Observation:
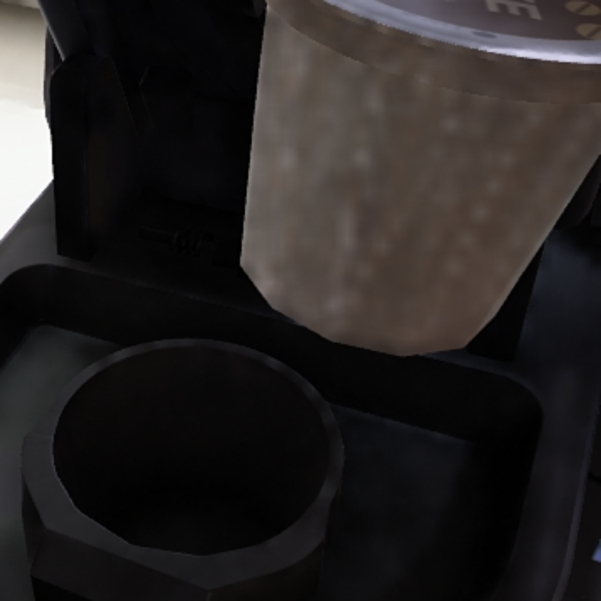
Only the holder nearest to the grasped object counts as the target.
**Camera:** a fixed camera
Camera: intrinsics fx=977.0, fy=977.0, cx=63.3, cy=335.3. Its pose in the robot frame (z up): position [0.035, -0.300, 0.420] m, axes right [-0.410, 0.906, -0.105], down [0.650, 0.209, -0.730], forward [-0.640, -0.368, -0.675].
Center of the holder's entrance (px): [188, 442]
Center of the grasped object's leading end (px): [362, 276]
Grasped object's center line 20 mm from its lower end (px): [404, 154]
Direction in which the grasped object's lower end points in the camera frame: [-0.09, 0.78, 0.62]
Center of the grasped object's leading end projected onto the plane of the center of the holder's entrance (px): [342, 425]
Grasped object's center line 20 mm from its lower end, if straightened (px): [377, 159]
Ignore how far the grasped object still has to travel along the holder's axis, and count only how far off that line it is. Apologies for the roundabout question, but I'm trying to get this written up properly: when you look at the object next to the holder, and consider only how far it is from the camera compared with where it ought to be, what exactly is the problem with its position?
It's too far from the camera
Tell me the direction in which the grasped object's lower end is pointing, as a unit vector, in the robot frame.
[0.15, -0.15, -0.98]
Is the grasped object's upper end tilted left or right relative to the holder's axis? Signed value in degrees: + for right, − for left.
10
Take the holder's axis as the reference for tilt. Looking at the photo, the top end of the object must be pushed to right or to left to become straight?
left
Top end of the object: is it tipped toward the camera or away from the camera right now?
away
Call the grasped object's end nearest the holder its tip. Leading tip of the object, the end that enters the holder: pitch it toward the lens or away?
Away
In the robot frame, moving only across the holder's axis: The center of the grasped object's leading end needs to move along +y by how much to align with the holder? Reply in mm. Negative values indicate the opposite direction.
-23.1
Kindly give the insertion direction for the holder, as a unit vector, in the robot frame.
[0.00, 0.00, -1.00]
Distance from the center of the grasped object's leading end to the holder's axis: 26.0 mm
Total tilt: 12°
